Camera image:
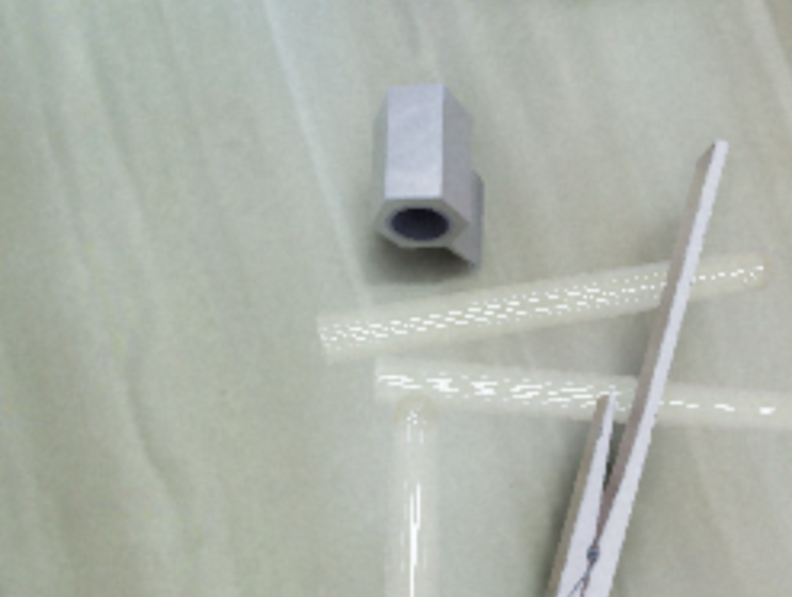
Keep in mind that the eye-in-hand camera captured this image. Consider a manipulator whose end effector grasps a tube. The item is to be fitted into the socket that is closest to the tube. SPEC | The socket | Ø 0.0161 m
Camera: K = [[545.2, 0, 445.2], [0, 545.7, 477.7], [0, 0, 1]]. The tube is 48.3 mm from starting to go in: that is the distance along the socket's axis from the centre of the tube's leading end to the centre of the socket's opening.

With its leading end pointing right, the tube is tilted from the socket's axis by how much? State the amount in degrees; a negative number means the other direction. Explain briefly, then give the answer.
Leading end at (416,394)
50 mm back along its center line: (412,577)
If it were straight, that would be at (411,576)
The difference has a component of 0.8 px right
At about 3.77 px/mm, that's 0.8 / 3.77 = 0.2 mm
Its back end leans asin(0.2 / 50) = 0° that way
So: 0
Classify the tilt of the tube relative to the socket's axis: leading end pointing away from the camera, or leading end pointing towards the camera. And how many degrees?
Away, 6°
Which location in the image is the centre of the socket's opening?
(419,224)
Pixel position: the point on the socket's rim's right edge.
(448,226)
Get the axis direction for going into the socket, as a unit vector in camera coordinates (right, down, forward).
[0.02, -1.00, 0.09]
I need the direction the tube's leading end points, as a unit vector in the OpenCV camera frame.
[0.01, -0.98, 0.19]
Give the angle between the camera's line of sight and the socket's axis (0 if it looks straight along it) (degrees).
60°
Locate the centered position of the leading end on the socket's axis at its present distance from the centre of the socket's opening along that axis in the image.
(415,392)
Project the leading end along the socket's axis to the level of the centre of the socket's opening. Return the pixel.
(421,229)
